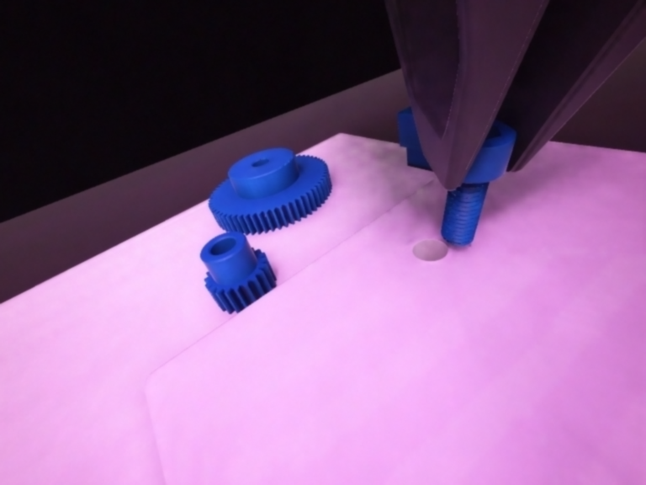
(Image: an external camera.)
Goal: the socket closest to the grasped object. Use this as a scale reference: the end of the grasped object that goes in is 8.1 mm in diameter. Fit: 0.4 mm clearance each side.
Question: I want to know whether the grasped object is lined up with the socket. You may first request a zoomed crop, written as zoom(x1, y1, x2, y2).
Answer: zoom(380, 150, 570, 340)
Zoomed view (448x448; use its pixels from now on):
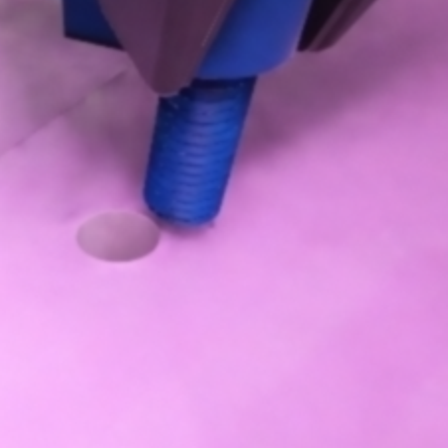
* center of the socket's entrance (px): [117, 234]
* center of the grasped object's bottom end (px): [180, 200]
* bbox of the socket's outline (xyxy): [76, 210, 158, 260]
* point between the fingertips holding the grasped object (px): [202, 27]
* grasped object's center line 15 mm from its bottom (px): [205, 88]
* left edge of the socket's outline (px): [76, 233]
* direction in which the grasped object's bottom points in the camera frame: [0.15, 0.70, 0.70]
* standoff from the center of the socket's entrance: 3 mm
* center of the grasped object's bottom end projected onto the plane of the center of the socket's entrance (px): [179, 223]
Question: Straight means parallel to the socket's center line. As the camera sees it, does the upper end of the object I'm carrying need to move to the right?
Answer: No
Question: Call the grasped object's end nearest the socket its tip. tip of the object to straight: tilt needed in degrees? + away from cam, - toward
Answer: -5°
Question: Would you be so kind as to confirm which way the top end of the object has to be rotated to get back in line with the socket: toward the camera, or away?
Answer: Away
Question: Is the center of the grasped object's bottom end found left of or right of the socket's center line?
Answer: right
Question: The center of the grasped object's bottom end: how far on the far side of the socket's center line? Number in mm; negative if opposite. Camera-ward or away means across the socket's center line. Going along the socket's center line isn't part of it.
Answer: 2
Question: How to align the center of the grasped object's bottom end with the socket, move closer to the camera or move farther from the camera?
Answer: closer
